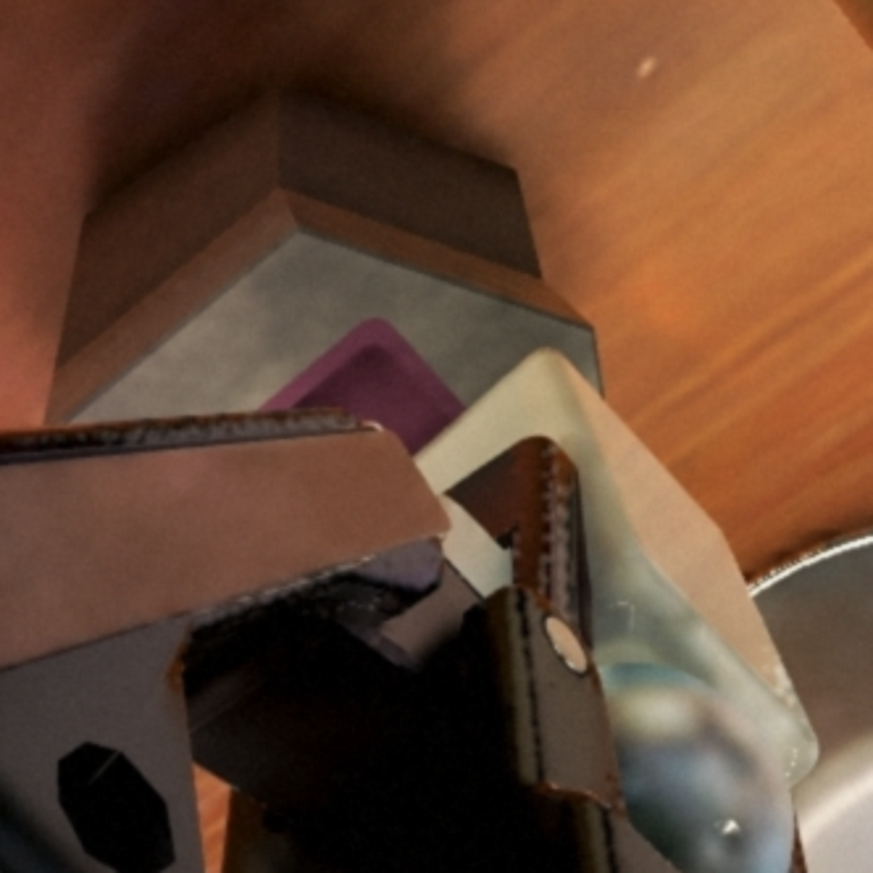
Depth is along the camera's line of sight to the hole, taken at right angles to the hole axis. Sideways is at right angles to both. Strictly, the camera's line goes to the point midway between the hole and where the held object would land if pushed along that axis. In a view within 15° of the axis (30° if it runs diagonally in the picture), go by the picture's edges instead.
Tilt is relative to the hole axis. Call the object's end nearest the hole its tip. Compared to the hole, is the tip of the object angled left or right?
Right.
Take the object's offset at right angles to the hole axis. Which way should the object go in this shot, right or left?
It should go left.
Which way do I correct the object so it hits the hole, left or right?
left
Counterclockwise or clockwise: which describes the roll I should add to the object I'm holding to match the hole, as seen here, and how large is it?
Clockwise, 2°.
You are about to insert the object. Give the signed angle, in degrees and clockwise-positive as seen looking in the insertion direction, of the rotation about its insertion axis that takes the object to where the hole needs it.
+2°
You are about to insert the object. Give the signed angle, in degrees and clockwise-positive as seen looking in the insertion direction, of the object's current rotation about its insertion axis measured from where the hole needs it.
-2°
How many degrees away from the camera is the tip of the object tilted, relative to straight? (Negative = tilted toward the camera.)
2°
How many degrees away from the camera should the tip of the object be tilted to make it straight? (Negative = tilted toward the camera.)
-2°
